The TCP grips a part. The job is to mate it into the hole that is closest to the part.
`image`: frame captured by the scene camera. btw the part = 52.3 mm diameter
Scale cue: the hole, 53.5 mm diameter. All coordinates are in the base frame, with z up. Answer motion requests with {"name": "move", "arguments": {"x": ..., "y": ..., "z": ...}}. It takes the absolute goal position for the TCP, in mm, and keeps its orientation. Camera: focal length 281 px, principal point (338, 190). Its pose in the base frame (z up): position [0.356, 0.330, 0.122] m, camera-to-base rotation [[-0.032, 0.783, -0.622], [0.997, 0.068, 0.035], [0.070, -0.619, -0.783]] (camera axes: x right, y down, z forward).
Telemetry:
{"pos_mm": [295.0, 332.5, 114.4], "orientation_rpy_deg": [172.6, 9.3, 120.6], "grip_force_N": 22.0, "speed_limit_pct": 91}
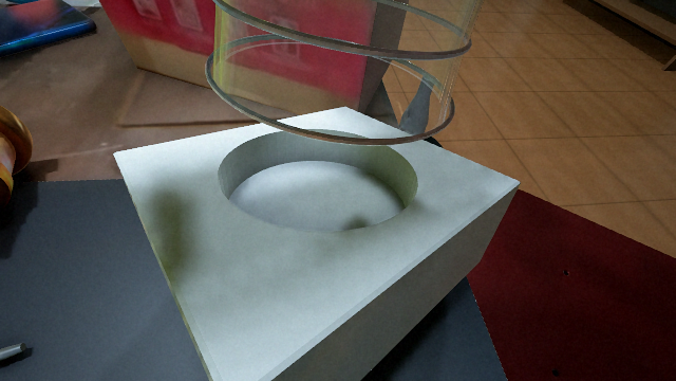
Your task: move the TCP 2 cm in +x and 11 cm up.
{"name": "move", "arguments": {"x": 315.0, "y": 332.5, "z": 224.4}}
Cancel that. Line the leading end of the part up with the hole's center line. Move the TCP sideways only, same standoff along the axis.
{"name": "move", "arguments": {"x": 291.6, "y": 330.0, "z": 113.3}}
